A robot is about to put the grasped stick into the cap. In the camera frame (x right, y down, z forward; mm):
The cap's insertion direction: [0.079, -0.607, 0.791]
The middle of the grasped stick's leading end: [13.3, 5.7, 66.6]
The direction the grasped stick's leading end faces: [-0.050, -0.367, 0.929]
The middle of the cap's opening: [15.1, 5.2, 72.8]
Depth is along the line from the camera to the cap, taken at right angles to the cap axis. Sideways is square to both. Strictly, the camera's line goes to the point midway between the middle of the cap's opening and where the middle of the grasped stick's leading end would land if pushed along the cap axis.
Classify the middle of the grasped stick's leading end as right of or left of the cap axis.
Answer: left
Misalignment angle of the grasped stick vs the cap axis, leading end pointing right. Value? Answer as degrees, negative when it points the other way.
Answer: -10
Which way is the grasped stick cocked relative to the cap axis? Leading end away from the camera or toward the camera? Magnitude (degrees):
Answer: 14° away
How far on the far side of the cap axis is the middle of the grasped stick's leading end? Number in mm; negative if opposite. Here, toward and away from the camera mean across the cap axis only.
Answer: -3.6
